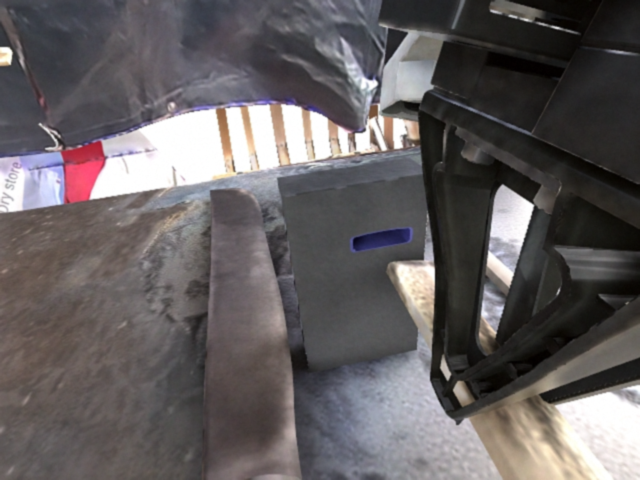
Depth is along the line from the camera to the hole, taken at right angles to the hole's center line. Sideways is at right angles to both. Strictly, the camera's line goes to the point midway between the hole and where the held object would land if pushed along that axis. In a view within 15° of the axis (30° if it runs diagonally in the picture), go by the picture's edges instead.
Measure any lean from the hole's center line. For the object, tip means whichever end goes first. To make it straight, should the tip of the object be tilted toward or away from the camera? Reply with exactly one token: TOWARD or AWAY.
AWAY
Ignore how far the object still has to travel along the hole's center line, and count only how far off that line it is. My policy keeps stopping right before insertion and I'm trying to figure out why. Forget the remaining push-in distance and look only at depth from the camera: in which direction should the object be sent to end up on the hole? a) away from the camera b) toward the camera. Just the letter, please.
b
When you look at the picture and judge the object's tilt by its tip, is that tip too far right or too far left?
The tip is too far right.
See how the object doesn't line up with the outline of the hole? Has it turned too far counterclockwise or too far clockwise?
clockwise
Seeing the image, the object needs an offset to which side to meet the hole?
The left
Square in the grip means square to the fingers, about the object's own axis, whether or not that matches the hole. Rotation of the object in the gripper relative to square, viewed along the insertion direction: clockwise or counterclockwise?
Counterclockwise
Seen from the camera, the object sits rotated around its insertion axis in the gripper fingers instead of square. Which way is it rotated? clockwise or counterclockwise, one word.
counterclockwise
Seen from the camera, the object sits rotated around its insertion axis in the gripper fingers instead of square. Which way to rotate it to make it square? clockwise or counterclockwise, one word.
clockwise
